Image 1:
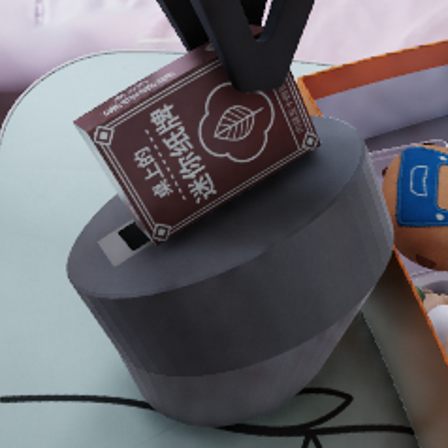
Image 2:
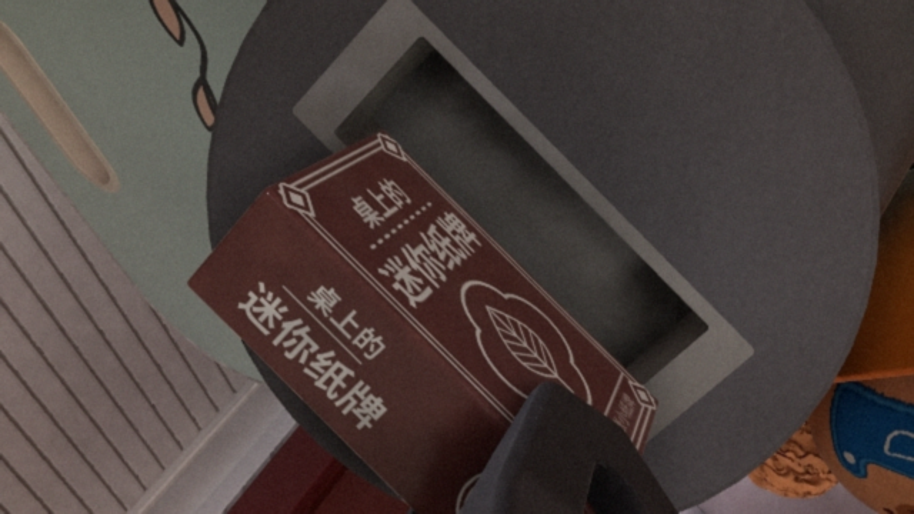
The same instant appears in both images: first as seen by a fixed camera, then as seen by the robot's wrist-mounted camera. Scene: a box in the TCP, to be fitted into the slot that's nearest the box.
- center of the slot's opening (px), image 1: (206, 191)
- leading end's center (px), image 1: (229, 185)
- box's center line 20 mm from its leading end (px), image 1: (202, 131)
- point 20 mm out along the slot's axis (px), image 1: (179, 140)
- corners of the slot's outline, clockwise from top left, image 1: (116, 232), (270, 140), (300, 151), (132, 251)
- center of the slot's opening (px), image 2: (517, 228)
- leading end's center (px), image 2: (483, 302)
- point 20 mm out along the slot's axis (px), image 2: (491, 258)
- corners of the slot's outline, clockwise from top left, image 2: (421, 34), (710, 327), (609, 413), (332, 132)
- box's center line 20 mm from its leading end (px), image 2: (445, 347)
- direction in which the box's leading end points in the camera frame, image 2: [0.30, -0.29, 0.91]
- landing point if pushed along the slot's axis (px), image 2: (486, 297)
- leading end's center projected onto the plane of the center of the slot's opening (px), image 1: (232, 192)

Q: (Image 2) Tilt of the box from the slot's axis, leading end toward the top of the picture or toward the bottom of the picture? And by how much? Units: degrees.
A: 2.8° up

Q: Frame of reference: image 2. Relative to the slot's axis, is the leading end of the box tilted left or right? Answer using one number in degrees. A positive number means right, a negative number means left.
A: 3.4

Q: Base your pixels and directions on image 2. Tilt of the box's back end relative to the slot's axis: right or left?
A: left

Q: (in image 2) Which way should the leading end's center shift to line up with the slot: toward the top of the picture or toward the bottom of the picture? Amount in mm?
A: 12 mm up

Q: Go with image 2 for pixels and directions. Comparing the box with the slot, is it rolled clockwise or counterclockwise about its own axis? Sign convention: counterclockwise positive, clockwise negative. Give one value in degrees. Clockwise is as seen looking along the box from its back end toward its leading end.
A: 1.0

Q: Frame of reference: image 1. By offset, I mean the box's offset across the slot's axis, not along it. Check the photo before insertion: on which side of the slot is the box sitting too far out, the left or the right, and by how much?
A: The right, 7 mm
